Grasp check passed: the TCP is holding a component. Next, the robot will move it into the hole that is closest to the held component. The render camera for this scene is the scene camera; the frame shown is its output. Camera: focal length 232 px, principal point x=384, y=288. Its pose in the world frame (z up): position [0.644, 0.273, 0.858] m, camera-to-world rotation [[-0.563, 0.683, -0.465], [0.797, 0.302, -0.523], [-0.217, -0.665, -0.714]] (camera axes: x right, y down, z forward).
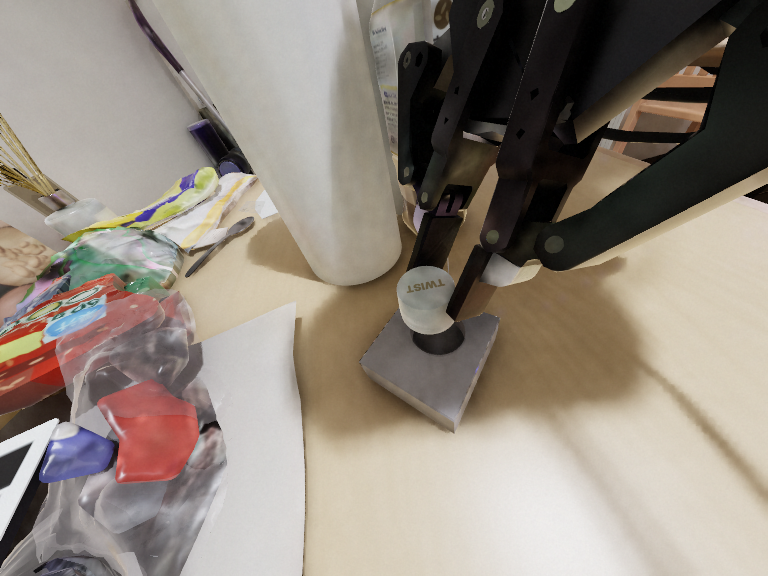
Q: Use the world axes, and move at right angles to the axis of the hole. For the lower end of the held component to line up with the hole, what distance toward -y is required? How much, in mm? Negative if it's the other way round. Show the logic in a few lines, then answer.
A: Move to the right ≈ 3.5 mm, along [-0.54, 0.84, 0.00]
Move away from the viewer ≈ -3.7 mm, along [-0.84, -0.54, 0.00]
y: 3.5 × 0.84 + -3.7 × -0.54 = 4.9 mm
Answer: -4.9
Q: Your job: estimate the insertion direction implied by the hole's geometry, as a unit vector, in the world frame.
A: [0.00, 0.00, -1.00]
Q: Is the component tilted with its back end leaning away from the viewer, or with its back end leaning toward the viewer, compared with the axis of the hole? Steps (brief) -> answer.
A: If it were straight, the component would be seen about 37° from end-on
It's seen about 33° from end-on
Its back end leans 37 - 33 = 4° toward the viewer, so its bottom points away from the viewer
Answer: Toward
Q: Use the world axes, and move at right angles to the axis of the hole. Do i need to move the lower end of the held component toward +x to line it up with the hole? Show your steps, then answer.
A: Move to the right ≈ 3.5 mm, along [-0.54, 0.84, 0.00]
Move away from the viewer ≈ -3.7 mm, along [-0.84, -0.54, 0.00]
x: 3.5 × -0.54 + -3.7 × -0.84 = 1.2 mm
Answer: Yes
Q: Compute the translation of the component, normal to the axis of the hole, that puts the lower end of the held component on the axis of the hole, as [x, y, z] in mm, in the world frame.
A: [1.2, 4.9, 0.0]
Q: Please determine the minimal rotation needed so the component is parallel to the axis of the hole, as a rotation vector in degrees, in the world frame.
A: [2, -3, 0]
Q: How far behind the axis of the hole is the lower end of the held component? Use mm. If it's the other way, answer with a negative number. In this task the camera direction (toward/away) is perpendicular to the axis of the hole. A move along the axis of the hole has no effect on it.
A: 3.7
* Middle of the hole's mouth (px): x=436, y=329
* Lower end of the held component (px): x=428, y=309
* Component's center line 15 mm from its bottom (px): x=426, y=293
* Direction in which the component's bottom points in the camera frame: [0.21, 0.62, 0.76]
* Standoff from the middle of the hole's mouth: 16.5 mm
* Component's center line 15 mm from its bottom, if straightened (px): x=426, y=292
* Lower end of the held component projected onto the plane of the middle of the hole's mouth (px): x=430, y=325
